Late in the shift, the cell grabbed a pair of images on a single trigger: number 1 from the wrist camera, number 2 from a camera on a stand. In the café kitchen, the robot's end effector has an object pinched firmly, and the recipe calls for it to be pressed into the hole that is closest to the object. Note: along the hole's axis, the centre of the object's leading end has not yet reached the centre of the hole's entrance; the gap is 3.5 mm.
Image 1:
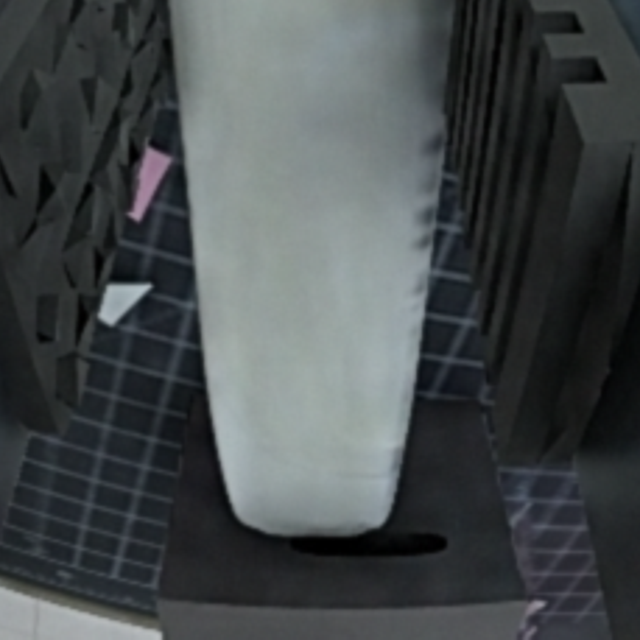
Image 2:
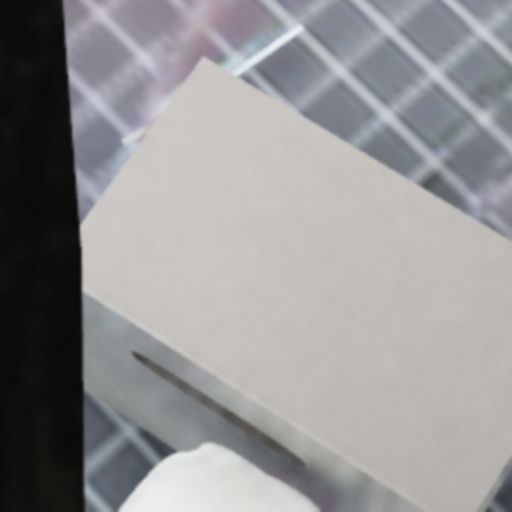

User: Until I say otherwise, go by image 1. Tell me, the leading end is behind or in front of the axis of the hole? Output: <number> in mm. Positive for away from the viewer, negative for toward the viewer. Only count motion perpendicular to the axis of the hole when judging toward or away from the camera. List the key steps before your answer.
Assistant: Image 1: leading end at (311, 532), hole at (368, 544)
Image 2: leading end at (266, 473), hole at (217, 408)
Let g be the gap along the axis, d the offset away from image 1's camera, and s the offset to the right in image 1
s ≈ -9.3 mm
In image 1 it looks 1.1 mm out along the axis: 0.59 g + 0.8 d + 0.04 s = 1.1
In image 2 it looks 3.1 mm out along the axis: 0.98 g + 0.21 d + 0.01 s = 3.1
Solving: g = 3.4 mm, d = -0.7 mm
=> -0.7
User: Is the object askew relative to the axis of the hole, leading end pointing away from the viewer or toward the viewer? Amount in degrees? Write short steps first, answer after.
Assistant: If it were straight, the object would be seen about 37° from end-on
It's seen about 22° from end-on
Its back end leans 37 - 22 = 15° toward the viewer, so its leading end points away from the viewer
=> away, 15°
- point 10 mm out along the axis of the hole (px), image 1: (372, 510)
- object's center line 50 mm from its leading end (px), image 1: (312, 383)
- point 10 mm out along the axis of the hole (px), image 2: (172, 475)
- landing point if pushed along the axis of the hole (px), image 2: (281, 450)
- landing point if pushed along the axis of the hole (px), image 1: (311, 543)
